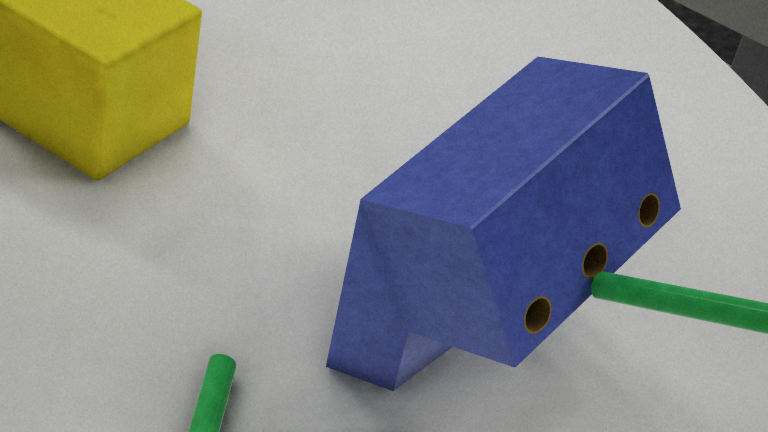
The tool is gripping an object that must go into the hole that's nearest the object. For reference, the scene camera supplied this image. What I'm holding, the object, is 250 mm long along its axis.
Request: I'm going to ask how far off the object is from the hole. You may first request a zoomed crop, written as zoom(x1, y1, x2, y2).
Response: zoom(550, 210, 690, 350)
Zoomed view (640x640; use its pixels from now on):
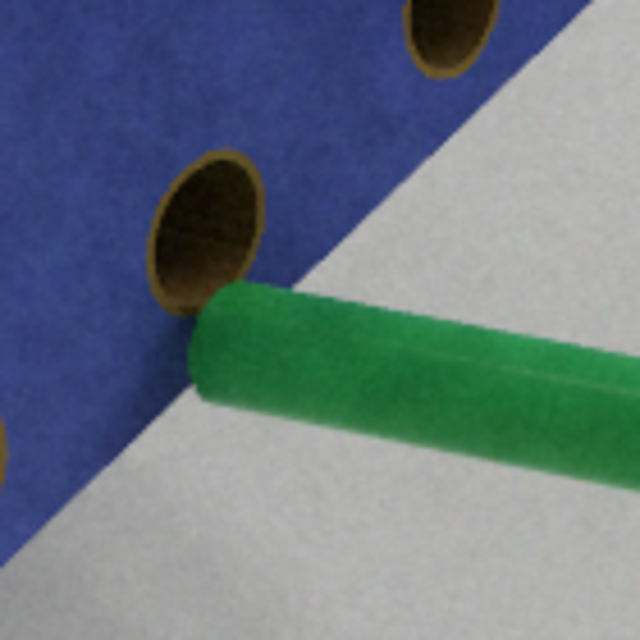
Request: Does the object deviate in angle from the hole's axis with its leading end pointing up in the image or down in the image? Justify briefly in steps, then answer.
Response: Leading end at [231, 343]
20 mm back along its center line: [489, 398]
If it were straight, that would be at [487, 414]
The difference has a component of 15.9 px up in the image
At about 16.3 px/mm, that's 15.9 / 16.3 = 1.0 mm
Its rear end leans asin(1.0 / 20) = 3° that way, so its leading end points down in the image
=> down
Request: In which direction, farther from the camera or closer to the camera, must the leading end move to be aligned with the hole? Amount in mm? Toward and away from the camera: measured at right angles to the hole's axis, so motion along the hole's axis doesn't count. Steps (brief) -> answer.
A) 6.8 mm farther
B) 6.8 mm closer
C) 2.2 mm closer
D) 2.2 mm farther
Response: Leading end at [231, 343], hole at [206, 233]
Gap along the axis ≈ 2.5 mm
Pushed straight in, it lands at [200, 335]
Its miss has a component of 20.5 px farther from the camera
Scale that way ≈ 9.49 px/mm
Offset = 20.5 / 9.49 = 2.2 mm
=> C
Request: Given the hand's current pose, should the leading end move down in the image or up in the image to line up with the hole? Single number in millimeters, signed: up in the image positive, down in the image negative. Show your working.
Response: Leading end at [231, 343], hole at [206, 233]
Gap along the axis ≈ 2.5 mm
Pushed straight in, it lands at [200, 335]
Its miss has a component of 99.9 px down in the image
Scale that way ≈ 15.76 px/mm
Offset = 99.9 / 15.76 = 6.3 mm
=> +6.3
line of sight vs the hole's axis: 53°
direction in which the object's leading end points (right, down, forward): [-0.69, -0.14, 0.71]
